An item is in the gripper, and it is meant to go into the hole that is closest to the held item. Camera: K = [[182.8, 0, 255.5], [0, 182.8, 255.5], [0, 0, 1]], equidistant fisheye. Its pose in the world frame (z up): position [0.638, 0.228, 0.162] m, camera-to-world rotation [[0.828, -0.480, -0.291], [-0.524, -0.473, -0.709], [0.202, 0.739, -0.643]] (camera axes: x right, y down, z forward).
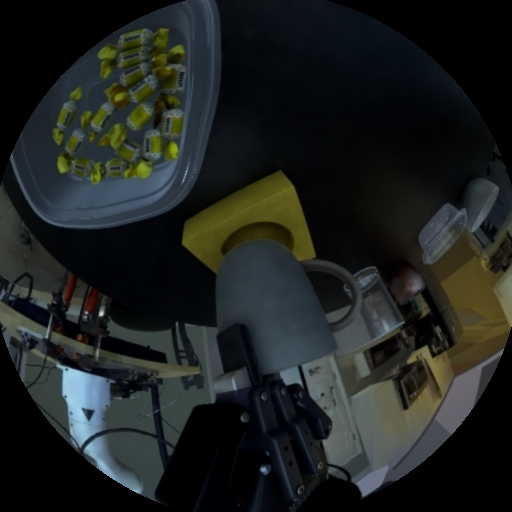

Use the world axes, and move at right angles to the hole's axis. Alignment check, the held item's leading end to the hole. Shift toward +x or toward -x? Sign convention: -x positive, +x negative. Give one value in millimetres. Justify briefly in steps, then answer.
Move to the right ≈ 6.8 mm, along [0.93, -0.38, 0.00]
Move away from the viewer ≈ 1.7 mm, along [-0.38, -0.93, 0.00]
x: 6.8 × 0.93 + 1.7 × -0.38 = 5.7 mm
Final answer: -5.7
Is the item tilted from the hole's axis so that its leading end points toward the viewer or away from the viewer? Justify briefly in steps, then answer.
Leading end at (254, 261)
50 mm back along its center line: (266, 306)
If it were straight, that would be at (265, 305)
The difference has a component of 1.3 px away from the viewer
At about 0.47 px/mm, that's 1.3 / 0.47 = 2.8 mm
Its rear end leans asin(2.8 / 50) = 3° that way, so its leading end points toward the viewer
Final answer: toward
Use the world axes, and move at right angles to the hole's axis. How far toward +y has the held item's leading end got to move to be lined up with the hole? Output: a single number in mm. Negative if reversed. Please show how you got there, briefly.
Move to the right ≈ 6.8 mm, along [0.93, -0.38, 0.00]
Move away from the viewer ≈ 1.7 mm, along [-0.38, -0.93, 0.00]
y: 6.8 × -0.38 + 1.7 × -0.93 = -4.2 mm
Final answer: -4.2
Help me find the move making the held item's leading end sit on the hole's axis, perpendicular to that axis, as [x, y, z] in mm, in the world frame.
[5.7, -4.2, 0.0]
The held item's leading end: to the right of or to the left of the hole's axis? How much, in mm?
6.8 mm left
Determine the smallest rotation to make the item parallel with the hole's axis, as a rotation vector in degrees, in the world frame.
[-3, 1, 0]
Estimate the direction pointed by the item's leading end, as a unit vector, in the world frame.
[0.01, 0.06, -1.00]
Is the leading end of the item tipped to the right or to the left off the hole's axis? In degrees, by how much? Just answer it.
1° left
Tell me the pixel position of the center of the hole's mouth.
(258, 251)
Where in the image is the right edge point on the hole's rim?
(294, 241)
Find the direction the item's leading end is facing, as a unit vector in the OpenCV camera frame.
[-0.22, -0.77, 0.60]
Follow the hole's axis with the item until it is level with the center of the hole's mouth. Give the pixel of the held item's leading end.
(252, 252)
